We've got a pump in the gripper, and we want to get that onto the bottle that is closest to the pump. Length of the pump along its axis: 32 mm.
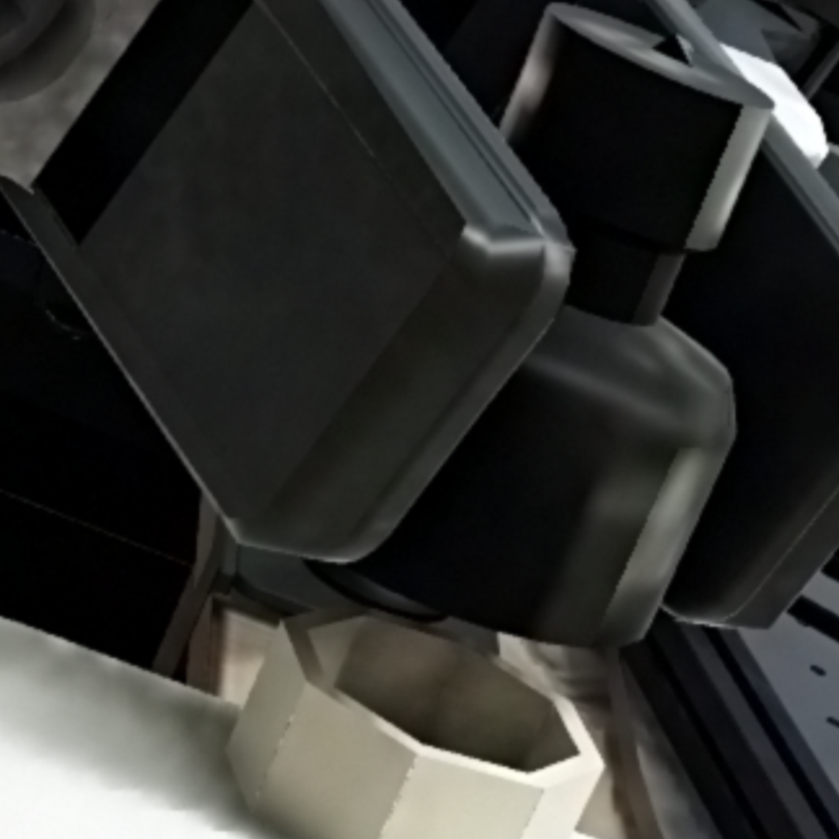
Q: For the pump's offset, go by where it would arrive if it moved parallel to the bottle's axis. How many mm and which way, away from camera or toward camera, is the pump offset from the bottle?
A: 1 mm away from the camera.
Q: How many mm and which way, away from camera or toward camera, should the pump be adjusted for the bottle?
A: 1 mm toward the camera.
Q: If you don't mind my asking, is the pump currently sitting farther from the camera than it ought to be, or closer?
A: farther
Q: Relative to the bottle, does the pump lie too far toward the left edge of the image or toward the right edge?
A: It lies too far toward the left edge.
